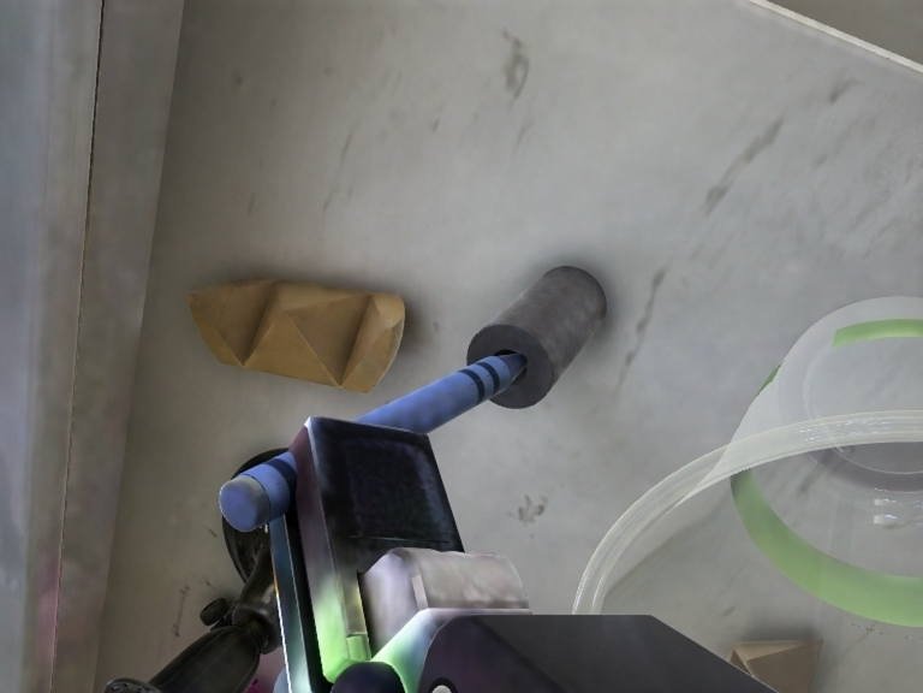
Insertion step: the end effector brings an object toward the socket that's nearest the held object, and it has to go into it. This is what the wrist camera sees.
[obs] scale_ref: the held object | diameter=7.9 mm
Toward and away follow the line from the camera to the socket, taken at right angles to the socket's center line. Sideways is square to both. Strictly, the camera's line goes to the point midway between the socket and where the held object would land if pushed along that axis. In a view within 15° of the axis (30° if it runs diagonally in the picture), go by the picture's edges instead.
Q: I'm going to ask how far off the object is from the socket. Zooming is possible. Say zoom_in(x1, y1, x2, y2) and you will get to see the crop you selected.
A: zoom_in(440, 250, 620, 430)
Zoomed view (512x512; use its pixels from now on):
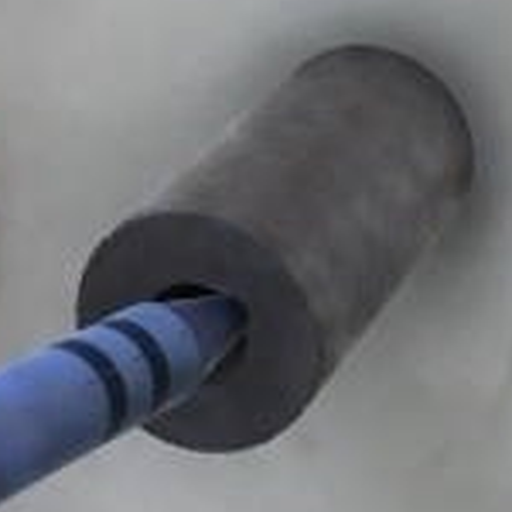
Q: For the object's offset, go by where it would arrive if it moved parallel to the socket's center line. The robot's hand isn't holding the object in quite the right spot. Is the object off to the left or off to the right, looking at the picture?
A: It's off to the right.
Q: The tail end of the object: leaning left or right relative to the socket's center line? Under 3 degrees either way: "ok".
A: left
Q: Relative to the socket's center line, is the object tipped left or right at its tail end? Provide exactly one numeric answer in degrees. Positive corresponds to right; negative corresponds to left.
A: -10
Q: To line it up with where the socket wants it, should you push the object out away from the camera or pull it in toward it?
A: Push out
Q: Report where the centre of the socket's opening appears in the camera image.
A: (194, 335)
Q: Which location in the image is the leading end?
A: (231, 315)
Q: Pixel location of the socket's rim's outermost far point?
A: (162, 369)
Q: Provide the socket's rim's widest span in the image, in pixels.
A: 112 px
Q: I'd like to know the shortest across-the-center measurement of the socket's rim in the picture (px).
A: 94 px
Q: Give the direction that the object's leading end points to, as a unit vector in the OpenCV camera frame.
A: [0.53, -0.22, 0.82]
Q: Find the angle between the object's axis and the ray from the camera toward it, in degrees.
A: 31 degrees
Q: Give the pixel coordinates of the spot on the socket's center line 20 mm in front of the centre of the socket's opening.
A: (94, 442)
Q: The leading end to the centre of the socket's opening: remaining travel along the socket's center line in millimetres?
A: 2.3 mm
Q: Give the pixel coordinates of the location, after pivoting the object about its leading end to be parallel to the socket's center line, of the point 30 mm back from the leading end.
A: (74, 486)
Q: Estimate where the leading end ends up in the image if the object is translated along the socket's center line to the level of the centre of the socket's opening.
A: (241, 304)
